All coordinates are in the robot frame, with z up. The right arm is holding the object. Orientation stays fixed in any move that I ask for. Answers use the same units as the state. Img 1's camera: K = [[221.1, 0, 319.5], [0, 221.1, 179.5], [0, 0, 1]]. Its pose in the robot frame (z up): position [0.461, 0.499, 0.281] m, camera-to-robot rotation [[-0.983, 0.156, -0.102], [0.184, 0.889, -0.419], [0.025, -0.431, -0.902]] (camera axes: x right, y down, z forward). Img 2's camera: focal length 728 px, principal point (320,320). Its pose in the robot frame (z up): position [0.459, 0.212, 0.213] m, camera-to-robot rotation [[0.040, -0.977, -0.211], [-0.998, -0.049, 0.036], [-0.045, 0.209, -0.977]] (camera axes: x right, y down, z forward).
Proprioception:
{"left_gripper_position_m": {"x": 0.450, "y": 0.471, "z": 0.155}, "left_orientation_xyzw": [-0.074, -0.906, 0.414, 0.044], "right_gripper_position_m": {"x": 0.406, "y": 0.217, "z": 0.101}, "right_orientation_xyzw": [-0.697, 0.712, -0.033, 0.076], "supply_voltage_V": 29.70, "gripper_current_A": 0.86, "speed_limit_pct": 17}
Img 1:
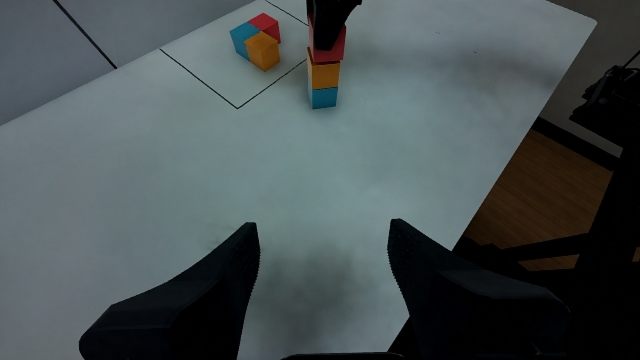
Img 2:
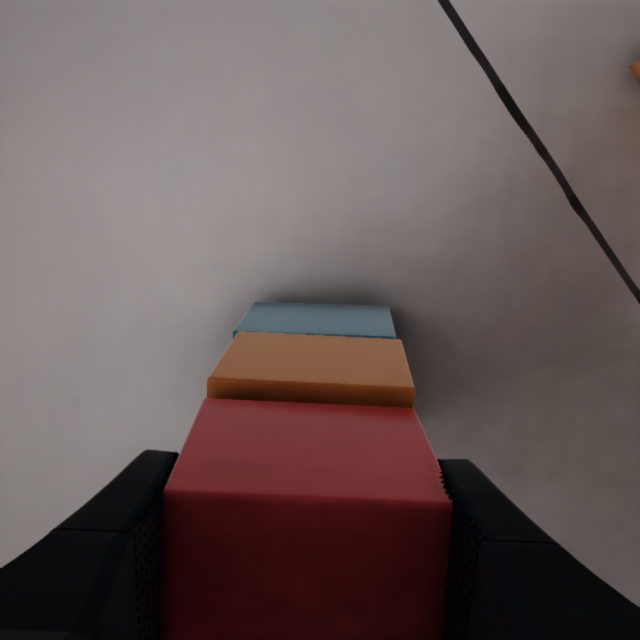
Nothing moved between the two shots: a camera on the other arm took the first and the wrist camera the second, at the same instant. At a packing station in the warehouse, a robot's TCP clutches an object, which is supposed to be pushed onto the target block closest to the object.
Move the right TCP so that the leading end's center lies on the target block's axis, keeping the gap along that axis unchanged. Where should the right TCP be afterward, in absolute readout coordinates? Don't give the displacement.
{"x": 0.409, "y": 0.217, "z": 0.101}

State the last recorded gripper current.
0.86 A

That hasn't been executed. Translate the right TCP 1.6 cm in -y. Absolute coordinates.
{"x": 0.406, "y": 0.201, "z": 0.101}
